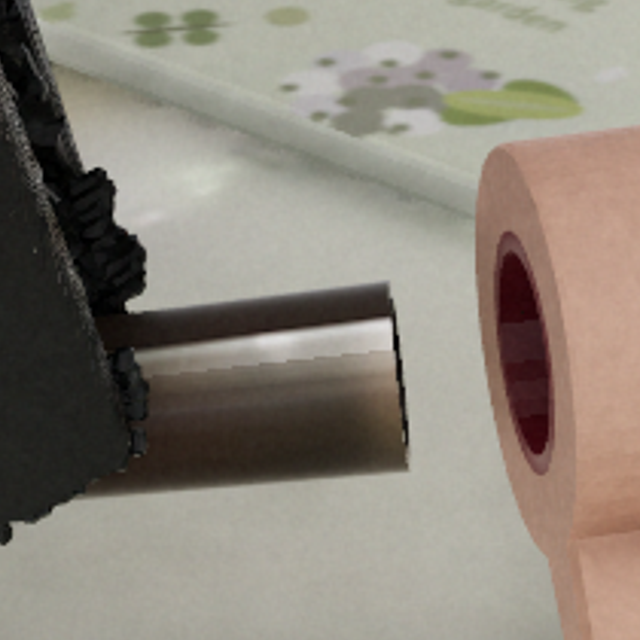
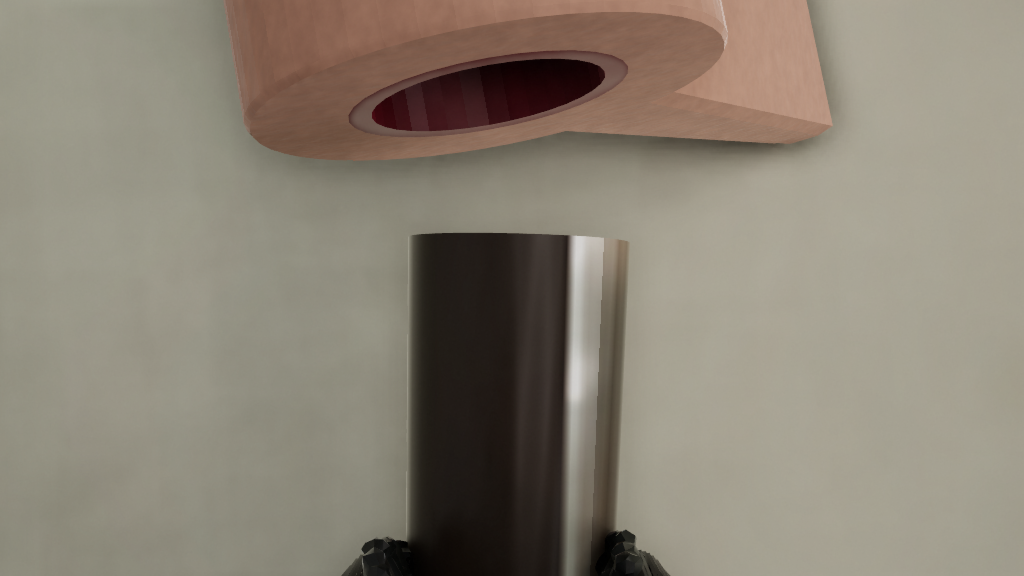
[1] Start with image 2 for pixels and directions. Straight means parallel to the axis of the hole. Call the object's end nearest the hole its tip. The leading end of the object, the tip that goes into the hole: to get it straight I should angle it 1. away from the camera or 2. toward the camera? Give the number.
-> 1

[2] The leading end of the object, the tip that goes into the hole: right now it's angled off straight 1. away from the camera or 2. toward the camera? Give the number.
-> 2

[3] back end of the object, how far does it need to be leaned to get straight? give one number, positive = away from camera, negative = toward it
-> -4°

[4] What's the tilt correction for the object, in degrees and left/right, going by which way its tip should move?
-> 12° left

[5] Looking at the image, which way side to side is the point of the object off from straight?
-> Right

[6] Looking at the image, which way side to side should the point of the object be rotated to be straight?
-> Left
